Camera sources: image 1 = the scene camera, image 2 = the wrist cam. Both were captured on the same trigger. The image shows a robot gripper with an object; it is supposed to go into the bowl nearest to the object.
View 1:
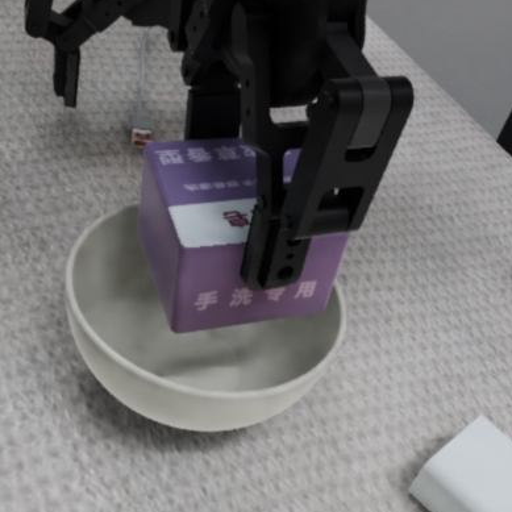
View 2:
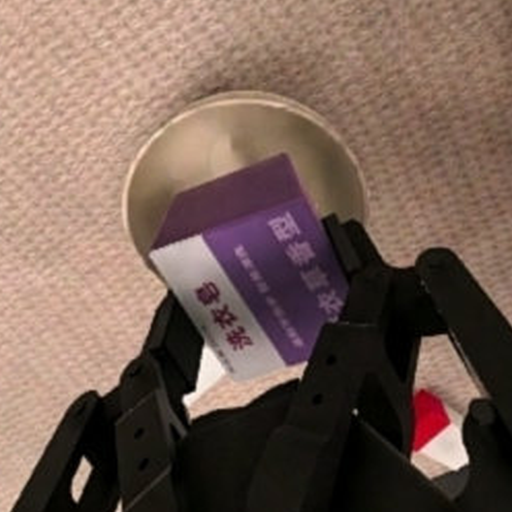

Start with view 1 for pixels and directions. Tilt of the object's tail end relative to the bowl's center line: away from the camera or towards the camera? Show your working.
If it were straight, the object would be seen about 49° from end-on
It's seen about 47° from end-on
Its tail end leans 49 - 47 = 2° towards the camera, so its leading end points away from the camera
So: towards

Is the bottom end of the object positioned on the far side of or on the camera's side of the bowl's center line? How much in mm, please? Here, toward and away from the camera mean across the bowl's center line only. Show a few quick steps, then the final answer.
View 1: leading end at [229, 274], bowl at [211, 284]
View 2: leading end at [261, 229], bowl at [245, 215]
Let g be the gap along the axis, d the offset away from view 1's camera, and s the offset to the right in view 1
s ≈ 6.3 mm
In view 1 it looks 6.4 mm out along the axis: 0.74 g + 0.67 d - 0.01 s = 6.4
In view 2 it looks 7.7 mm across the axis (right is positive): 1.0 d - 0.03 s = 7.7
Solving: g = 1.6 mm, d = 7.9 mm
So: far side, 7.9 mm

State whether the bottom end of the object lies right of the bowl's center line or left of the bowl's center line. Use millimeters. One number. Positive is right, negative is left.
+6.3
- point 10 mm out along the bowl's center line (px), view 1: [216, 267]
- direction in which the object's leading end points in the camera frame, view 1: [-0.25, 0.67, 0.70]
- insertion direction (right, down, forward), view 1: [-0.25, 0.70, 0.67]
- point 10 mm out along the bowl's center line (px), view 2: [245, 228]
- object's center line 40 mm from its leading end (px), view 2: [257, 293]
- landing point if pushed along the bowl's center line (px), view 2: [260, 227]
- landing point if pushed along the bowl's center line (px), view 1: [229, 277]
